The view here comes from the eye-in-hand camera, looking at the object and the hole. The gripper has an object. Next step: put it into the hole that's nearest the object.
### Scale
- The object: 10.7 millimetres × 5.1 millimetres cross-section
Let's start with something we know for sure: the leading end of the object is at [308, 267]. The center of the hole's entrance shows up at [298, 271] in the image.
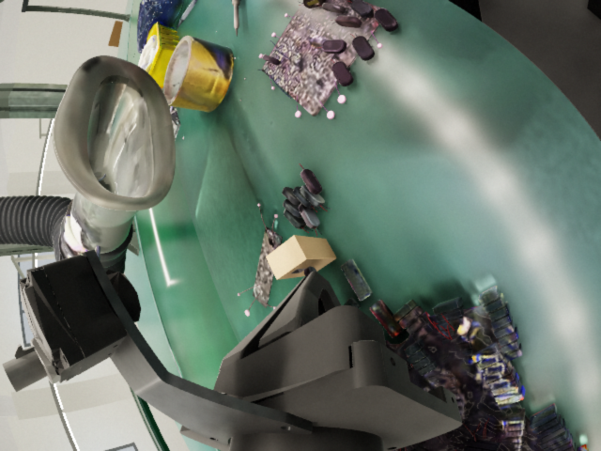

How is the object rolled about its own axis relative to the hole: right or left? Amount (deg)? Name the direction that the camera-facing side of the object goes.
Unclear from this view: somewhere between 1 degree right and 29 degrees right. A closer look or another angle would help.
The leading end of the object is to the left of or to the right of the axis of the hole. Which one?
right
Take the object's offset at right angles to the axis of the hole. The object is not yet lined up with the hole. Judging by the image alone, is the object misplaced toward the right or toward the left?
Toward the right
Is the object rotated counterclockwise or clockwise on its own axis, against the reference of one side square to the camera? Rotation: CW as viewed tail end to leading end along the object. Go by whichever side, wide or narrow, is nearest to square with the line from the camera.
counterclockwise
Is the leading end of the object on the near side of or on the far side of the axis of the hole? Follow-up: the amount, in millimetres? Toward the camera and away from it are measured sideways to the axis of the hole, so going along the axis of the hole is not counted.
Unclear from this view: probably between 6.0 mm to the near side and 6.0 mm to the far side. I'd look again from closer, or from another side.
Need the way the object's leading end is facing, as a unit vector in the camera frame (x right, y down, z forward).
[-0.44, -0.79, 0.43]
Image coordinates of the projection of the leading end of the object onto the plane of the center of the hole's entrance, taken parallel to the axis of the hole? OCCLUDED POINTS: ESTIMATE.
[307, 266]
